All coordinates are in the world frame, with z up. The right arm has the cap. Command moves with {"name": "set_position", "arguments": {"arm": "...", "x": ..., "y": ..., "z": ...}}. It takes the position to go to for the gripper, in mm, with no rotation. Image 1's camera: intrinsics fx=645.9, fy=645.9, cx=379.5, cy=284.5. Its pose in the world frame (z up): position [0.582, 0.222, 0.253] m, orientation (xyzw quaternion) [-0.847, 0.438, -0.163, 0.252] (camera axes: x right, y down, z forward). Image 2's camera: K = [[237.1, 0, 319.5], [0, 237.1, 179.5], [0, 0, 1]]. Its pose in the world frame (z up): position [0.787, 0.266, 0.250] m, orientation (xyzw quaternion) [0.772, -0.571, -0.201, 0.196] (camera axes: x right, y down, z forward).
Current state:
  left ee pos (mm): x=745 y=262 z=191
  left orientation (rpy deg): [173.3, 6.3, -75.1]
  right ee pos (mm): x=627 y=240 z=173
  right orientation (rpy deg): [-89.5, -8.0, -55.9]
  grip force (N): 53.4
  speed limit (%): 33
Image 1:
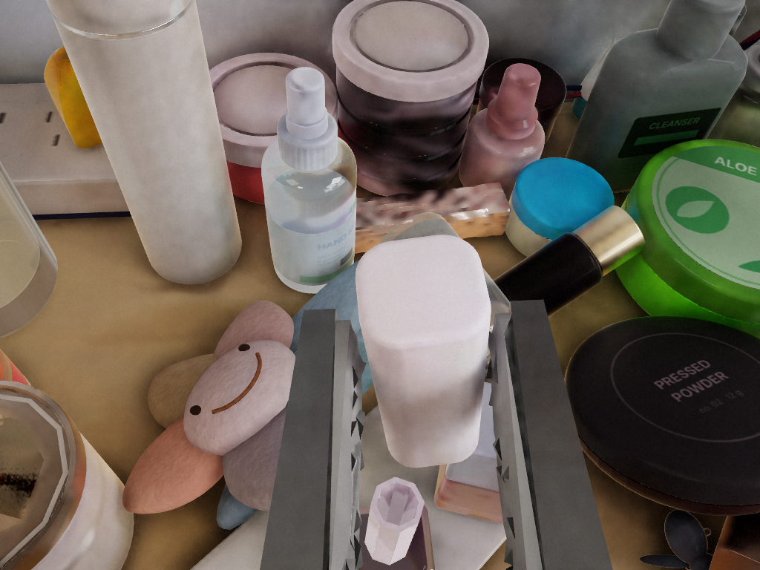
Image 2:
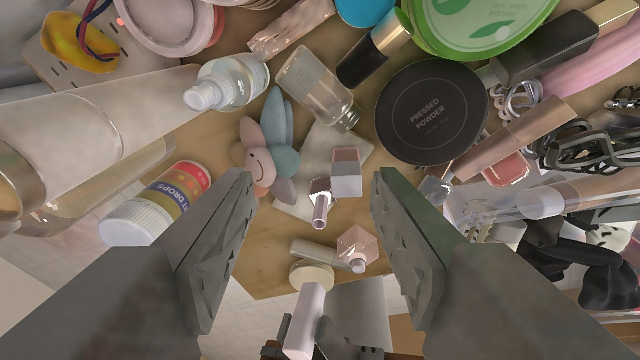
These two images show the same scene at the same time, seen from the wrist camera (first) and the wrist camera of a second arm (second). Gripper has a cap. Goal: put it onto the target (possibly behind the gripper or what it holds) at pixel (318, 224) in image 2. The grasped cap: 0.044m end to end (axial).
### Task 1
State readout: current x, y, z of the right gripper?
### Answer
x=627 y=240 z=173
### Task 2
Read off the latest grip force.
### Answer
53.4 N
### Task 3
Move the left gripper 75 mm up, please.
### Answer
{"name": "set_position", "arguments": {"arm": "left", "x": 745, "y": 262, "z": 266}}
